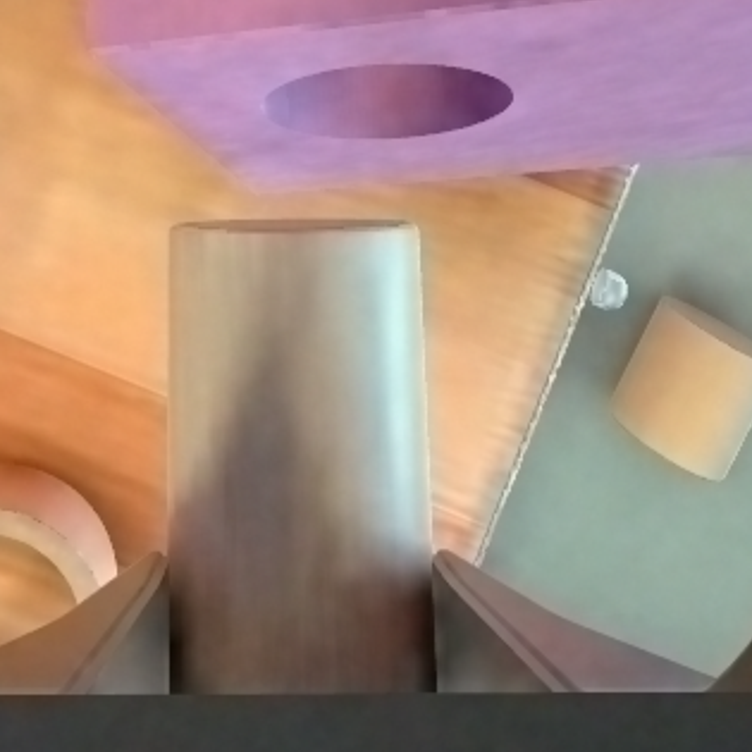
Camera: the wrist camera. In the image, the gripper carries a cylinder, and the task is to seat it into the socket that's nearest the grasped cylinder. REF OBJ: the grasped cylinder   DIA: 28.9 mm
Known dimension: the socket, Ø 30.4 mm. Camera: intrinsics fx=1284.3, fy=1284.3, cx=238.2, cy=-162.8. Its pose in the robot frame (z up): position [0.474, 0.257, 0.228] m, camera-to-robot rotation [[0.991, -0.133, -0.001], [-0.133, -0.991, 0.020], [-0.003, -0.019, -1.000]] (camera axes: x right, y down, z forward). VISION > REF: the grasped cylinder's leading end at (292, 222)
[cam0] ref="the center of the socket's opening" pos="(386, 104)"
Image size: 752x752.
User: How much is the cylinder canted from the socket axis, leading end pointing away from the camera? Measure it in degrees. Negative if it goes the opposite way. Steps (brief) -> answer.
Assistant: If it were straight, the cylinder would be seen about 78° from end-on
It's seen about 92° from end-on
Its rear end leans 92 - 78 = 14° further from the camera, so its leading end points nearer to the camera
Final answer: -14
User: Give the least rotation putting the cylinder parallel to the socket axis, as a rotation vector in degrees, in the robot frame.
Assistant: [-14, 2, 0]
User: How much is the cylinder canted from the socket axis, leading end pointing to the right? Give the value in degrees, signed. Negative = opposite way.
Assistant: 1
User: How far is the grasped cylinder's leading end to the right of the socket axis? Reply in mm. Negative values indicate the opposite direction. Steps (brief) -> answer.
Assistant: Leading end at (292, 222), socket at (386, 104)
Gap along the axis ≈ 13.9 mm
Pushed straight in, it lands at (289, 105)
Its miss has a component of 97.2 px to the left
Scale that way ≈ 8.26 px/mm
Offset = 97.2 / 8.26 = 11.8 mm
Final answer: -11.8
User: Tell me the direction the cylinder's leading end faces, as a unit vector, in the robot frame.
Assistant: [0.12, 0.97, -0.23]
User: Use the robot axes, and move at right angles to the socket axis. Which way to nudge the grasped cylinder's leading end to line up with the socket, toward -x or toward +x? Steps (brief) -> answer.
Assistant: Move to the right ≈ 11.8 mm, along [0.99, -0.08, 0.06]
Move further from the camera ≈ 1.0 mm, along [0.02, -0.47, -0.88]
x: 11.8 × 0.99 + 1.0 × 0.02 = 11.7 mm
Final answer: +x
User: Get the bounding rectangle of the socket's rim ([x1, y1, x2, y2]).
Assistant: [261, 63, 513, 139]
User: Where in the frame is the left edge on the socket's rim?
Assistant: (261, 109)
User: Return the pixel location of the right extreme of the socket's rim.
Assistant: (512, 100)
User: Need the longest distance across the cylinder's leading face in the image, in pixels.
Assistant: 250
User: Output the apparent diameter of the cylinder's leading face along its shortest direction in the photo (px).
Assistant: 10
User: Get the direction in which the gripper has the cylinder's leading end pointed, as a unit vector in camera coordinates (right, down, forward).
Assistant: [-0.01, -0.97, 0.25]
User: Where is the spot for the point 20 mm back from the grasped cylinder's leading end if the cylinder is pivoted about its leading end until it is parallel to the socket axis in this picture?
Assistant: (298, 410)
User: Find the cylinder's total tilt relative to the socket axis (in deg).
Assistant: 14
